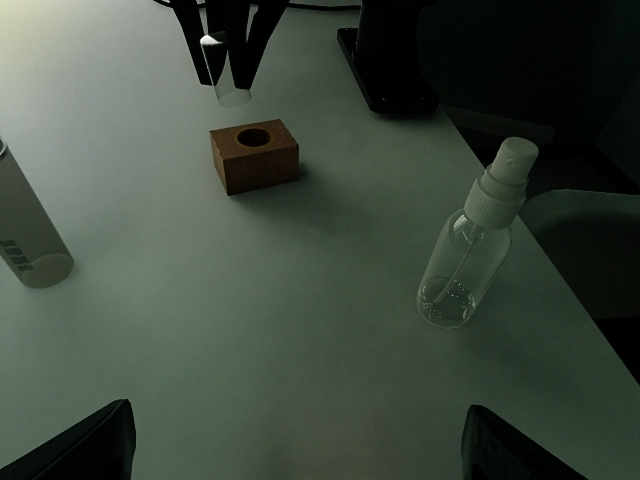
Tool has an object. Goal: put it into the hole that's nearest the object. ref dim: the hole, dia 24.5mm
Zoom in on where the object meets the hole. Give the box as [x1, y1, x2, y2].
[150, 0, 340, 190]
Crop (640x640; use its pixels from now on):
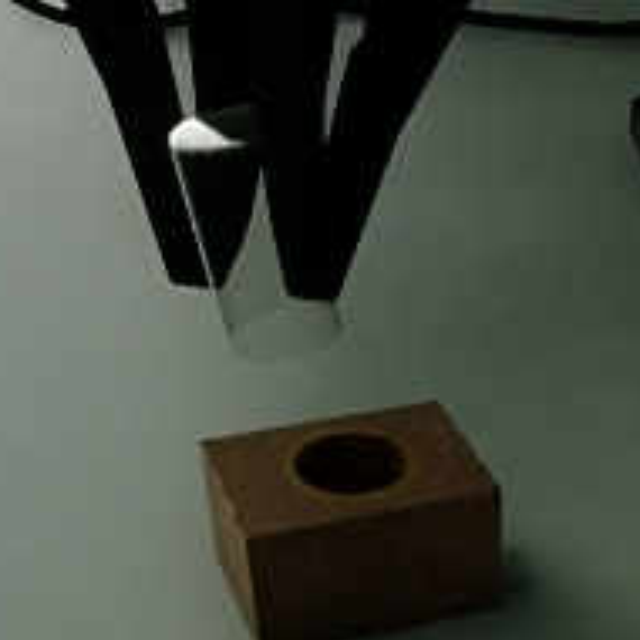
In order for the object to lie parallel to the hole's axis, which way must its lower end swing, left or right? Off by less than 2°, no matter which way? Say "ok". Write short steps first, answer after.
Lower end at x=285, y=334
30 mm back along its center line: x=245, y=185
If it were straight, that would be at x=270, y=185
The difference has a component of 25.0 px left
At about 5.37 px/mm, that's 25.0 / 5.37 = 4.7 mm
Its top leans asin(4.7 / 30) = 9° that way, so its lower end points right
Answer: left
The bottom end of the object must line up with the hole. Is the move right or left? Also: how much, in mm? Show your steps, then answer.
Lower end at x=285, y=334, hole at x=351, y=462
Gap along the axis ≈ 26.8 mm
Pushed straight in, it lands at x=296, y=449
Its miss has a component of 53.0 px left
Scale that way ≈ 4.61 px/mm
Offset = 53.0 / 4.61 = 11.5 mm
Answer: 11.5 mm right
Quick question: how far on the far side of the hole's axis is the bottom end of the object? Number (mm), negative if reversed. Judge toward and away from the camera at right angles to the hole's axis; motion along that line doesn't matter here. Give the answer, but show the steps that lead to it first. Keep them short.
Lower end at x=285, y=334, hole at x=351, y=462
Gap along the axis ≈ 26.8 mm
Pushed straight in, it lands at x=296, y=449
Its miss has a component of 15.9 px away from the camera
Scale that way ≈ 2.48 px/mm
Offset = 15.9 / 2.48 = 6.4 mm
Answer: 6.4
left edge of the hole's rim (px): x=294, y=465
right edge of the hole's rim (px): x=407, y=460
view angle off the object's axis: 65°
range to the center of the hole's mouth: 30.7 cm
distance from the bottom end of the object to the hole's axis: 13.2 mm
